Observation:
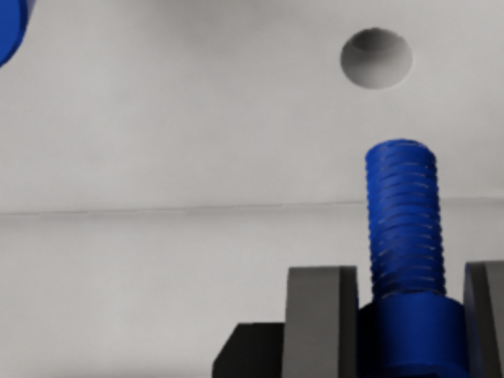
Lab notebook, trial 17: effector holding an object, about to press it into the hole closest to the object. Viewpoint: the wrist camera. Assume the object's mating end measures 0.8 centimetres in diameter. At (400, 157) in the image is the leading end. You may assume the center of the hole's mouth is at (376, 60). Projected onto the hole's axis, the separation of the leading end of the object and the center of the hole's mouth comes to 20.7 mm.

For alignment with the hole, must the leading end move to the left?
yes

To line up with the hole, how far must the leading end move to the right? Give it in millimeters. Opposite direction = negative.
-1.9

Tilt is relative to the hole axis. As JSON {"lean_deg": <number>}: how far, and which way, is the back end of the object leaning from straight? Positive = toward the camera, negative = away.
{"lean_deg": -20}
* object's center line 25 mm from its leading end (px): (413, 359)
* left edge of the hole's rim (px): (341, 63)
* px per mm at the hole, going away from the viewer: 6.8
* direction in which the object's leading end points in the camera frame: [-0.07, -0.89, 0.44]
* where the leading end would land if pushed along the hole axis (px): (391, 59)
